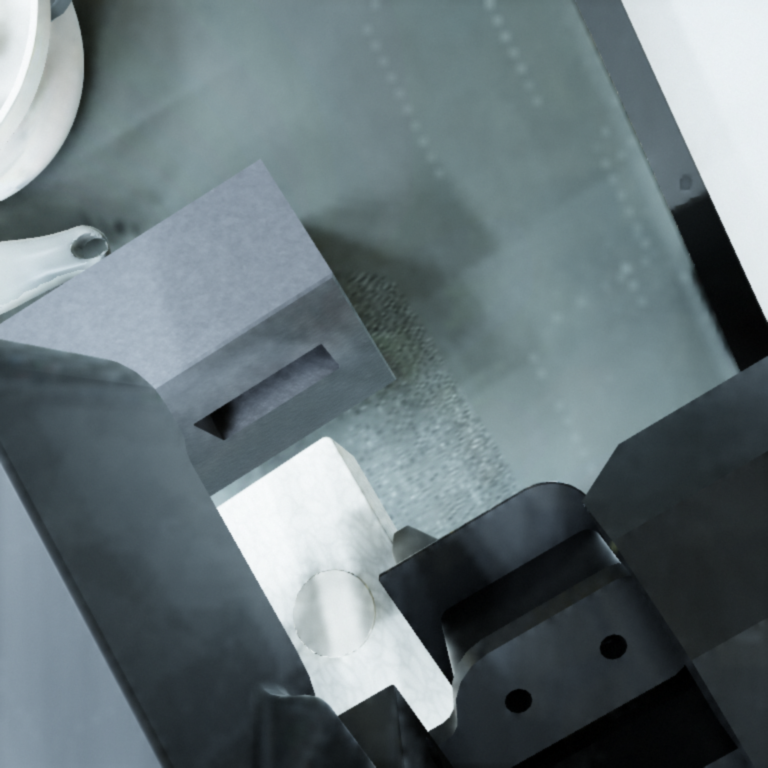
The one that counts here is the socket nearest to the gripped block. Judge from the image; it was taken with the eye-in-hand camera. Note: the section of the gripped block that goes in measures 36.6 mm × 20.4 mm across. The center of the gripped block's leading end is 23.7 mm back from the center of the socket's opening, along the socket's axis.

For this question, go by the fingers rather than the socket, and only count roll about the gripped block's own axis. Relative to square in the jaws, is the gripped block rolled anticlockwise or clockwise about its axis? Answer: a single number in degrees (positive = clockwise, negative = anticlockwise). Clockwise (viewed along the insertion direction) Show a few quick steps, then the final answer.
Across its leading end, its midline runs from (214, 524) to (340, 443)
Square in the fingers, that would run from (215, 525) to (339, 442)
So it's rolled about 2° clockwise
=> 2
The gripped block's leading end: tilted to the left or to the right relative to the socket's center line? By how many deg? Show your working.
Leading end at (277, 484)
50 mm back along its center line: (380, 674)
If it were straight, that would be at (381, 674)
The difference has a component of 0.8 px to the left
At about 4.62 px/mm, that's 0.8 / 4.62 = 0.2 mm
Its back end leans asin(0.2 / 50) = 0° that way
=> 0°
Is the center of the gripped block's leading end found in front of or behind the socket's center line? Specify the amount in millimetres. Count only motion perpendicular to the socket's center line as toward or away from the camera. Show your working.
Leading end at (277, 484), socket at (270, 394)
Gap along the axis ≈ 23.7 mm
Pushed straight in, it lands at (233, 403)
Its miss has a component of 9.5 px toward the viewer
Scale that way ≈ 1.44 px/mm
Offset = 9.5 / 1.44 = 6.6 mm
=> 6.6 mm in front
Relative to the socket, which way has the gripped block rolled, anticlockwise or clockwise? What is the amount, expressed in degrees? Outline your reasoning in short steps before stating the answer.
Across its leading end, its midline runs from (214, 524) to (340, 443)
Matched to the socket, that would run from (213, 524) to (340, 443)
So it's rolled about 1° anticlockwise
=> 1° anticlockwise
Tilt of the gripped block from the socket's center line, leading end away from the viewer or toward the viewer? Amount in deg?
4° away
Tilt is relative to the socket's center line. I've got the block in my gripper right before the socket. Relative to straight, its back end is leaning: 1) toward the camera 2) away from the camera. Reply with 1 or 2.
1
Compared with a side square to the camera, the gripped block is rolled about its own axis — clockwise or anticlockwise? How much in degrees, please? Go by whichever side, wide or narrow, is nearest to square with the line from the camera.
13° anticlockwise
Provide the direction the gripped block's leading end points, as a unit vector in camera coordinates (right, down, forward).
[-0.50, -0.78, 0.37]
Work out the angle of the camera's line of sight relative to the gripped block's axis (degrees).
71
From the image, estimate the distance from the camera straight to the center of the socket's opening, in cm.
20.9 cm
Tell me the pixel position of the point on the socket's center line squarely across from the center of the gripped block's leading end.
(313, 471)
